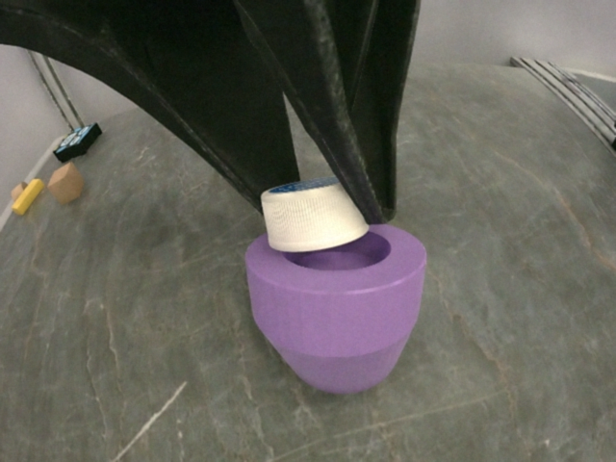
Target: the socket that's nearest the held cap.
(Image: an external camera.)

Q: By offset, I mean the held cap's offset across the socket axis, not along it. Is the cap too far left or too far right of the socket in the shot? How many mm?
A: Left, 5 mm

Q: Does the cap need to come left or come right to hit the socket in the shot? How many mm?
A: Right, 5 mm

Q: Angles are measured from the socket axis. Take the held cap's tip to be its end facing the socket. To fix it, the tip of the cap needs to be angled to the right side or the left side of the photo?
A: It needs to be angled to the left side.

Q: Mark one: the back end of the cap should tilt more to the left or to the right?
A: right

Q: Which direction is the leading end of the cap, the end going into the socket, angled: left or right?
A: right

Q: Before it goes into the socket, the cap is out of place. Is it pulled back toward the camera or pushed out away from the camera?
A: Pushed out

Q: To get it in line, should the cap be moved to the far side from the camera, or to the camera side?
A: To the camera side, 3 mm.

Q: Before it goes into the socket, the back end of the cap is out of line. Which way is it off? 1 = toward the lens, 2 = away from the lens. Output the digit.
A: 2
